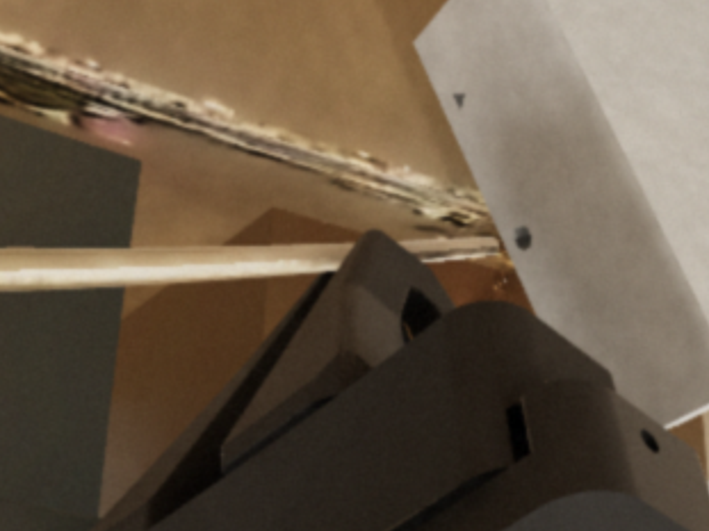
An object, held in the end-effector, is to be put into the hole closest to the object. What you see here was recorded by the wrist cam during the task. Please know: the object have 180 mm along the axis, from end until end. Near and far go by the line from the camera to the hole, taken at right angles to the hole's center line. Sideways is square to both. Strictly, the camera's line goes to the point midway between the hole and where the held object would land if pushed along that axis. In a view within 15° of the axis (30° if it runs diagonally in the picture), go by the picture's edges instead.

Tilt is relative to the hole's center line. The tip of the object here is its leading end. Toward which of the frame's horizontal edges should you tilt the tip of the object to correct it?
Toward the top edge
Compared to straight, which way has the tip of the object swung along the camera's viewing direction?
Away from the camera
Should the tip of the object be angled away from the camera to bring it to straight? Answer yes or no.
no
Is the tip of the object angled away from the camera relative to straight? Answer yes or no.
yes
